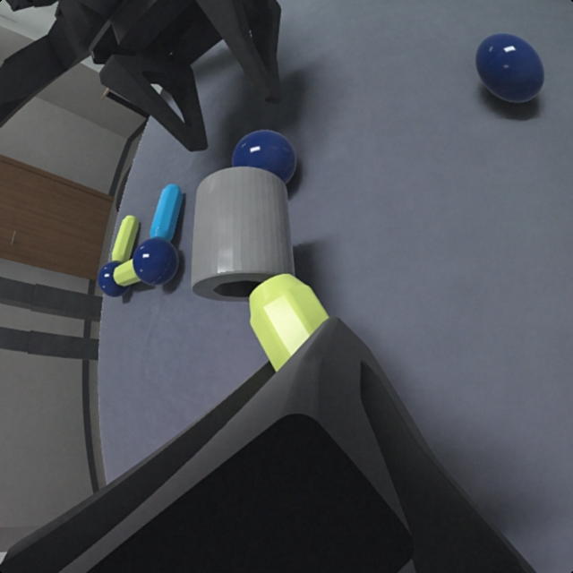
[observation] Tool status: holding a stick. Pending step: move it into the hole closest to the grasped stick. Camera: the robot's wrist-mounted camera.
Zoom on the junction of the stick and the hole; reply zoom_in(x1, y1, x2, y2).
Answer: zoom_in(130, 170, 350, 390)
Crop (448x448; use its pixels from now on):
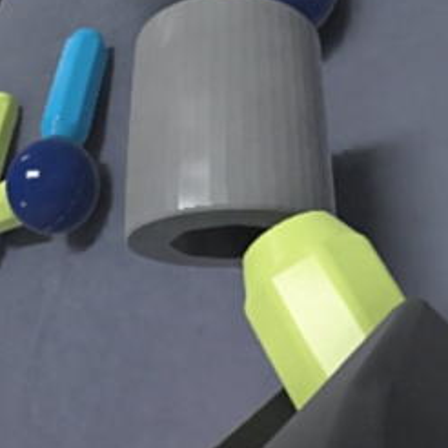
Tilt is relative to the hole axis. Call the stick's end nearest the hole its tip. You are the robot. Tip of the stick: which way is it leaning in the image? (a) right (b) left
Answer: b
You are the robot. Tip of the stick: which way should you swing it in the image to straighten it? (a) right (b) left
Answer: a
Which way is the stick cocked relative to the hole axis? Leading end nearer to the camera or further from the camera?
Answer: Further
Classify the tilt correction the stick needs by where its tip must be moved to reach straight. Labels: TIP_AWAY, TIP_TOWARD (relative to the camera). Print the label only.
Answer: TIP_TOWARD
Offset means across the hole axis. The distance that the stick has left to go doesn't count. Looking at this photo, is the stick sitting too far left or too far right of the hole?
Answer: It's sitting too far right.
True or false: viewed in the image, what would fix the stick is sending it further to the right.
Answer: False
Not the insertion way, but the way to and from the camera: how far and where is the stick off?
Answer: 14 mm too close to the camera
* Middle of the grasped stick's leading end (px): [287, 240]
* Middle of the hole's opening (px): [231, 243]
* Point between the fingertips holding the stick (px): [378, 377]
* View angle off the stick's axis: 68 degrees
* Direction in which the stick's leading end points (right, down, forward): [-0.48, -0.80, 0.36]
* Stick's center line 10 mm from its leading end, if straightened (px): [292, 313]
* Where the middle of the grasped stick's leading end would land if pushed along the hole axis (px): [285, 213]
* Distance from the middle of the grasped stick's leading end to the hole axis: 16 mm
